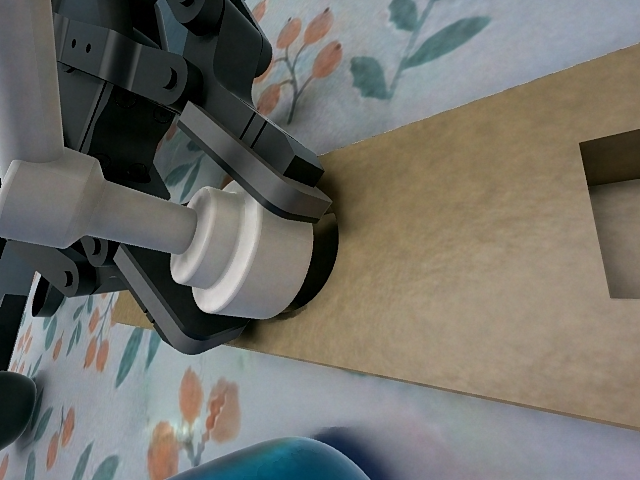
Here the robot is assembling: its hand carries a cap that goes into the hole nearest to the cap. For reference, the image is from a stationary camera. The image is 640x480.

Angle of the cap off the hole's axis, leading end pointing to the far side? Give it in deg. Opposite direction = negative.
-9
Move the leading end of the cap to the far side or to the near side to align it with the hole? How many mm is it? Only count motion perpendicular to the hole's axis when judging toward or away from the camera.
1.4 mm to the near side
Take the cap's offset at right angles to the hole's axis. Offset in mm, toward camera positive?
-1.4 mm
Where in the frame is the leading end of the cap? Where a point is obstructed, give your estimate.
(273, 255)
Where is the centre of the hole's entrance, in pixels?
(286, 248)
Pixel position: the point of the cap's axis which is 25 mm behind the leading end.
(185, 231)
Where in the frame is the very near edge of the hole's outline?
(334, 263)
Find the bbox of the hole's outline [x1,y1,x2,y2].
[246, 191, 338, 312]
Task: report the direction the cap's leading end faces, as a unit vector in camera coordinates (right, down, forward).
[0.72, 0.26, 0.65]
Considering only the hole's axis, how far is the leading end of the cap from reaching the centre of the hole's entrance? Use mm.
3.0 mm
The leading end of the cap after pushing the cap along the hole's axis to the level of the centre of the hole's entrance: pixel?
(280, 257)
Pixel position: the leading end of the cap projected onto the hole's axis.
(279, 246)
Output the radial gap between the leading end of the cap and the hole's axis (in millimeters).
3.5
